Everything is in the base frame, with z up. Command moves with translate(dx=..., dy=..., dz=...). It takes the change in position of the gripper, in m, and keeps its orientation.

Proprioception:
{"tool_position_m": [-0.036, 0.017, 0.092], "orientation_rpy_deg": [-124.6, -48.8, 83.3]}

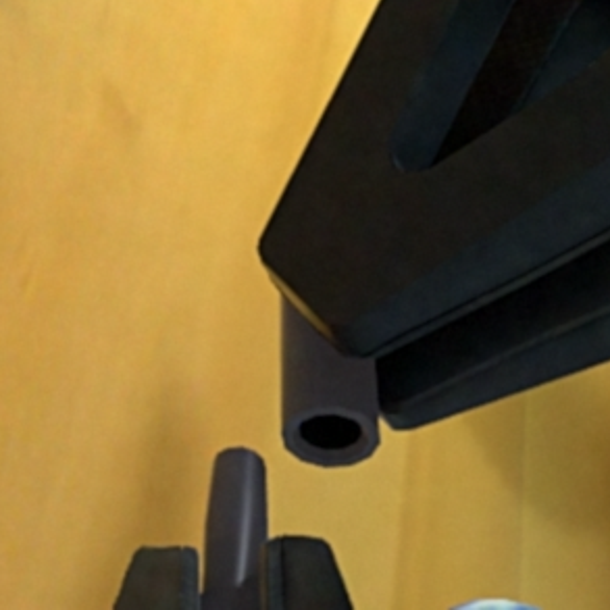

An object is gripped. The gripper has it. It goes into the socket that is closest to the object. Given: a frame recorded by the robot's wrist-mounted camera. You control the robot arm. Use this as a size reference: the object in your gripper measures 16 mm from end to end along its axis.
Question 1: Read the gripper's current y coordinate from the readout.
0.017 m
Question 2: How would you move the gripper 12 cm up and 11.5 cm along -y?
translate(dx=0.000, dy=-0.115, dz=0.120)
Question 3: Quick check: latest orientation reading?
[-124.6, -48.8, 83.3]
